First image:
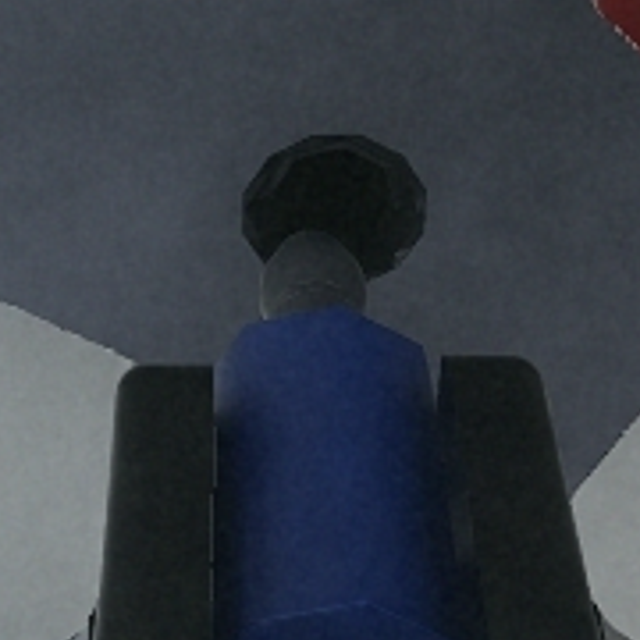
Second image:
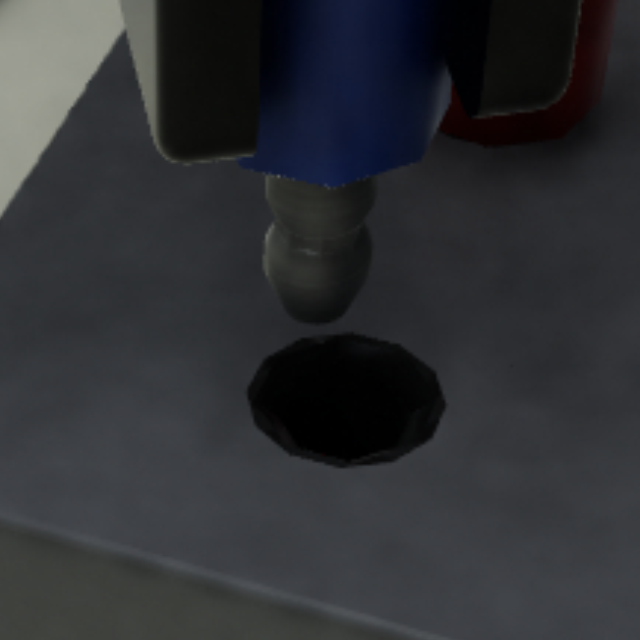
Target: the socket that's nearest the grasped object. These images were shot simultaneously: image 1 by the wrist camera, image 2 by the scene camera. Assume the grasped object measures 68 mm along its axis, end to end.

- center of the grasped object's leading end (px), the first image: (310, 254)
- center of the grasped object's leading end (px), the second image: (315, 305)
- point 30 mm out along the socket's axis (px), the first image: (365, 455)
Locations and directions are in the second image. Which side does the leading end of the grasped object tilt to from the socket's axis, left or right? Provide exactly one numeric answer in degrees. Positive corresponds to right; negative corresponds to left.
1
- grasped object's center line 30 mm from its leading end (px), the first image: (327, 521)
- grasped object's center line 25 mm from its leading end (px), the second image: (329, 31)
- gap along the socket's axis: 8.5 mm
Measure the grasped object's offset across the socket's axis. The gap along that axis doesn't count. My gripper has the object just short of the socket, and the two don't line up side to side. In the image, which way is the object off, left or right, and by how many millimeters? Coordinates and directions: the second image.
Left, 2.9 mm
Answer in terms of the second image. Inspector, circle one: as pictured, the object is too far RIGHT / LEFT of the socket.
Left
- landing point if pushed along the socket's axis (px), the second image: (309, 386)
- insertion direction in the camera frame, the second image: [0.09, 0.67, 0.74]
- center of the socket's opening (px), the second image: (345, 398)
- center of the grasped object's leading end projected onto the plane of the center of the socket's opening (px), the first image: (303, 194)
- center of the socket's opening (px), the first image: (334, 212)
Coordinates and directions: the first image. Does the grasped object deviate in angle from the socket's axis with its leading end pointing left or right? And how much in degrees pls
right, 1°
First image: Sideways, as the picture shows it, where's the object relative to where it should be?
Too far left
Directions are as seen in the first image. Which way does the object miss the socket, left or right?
left
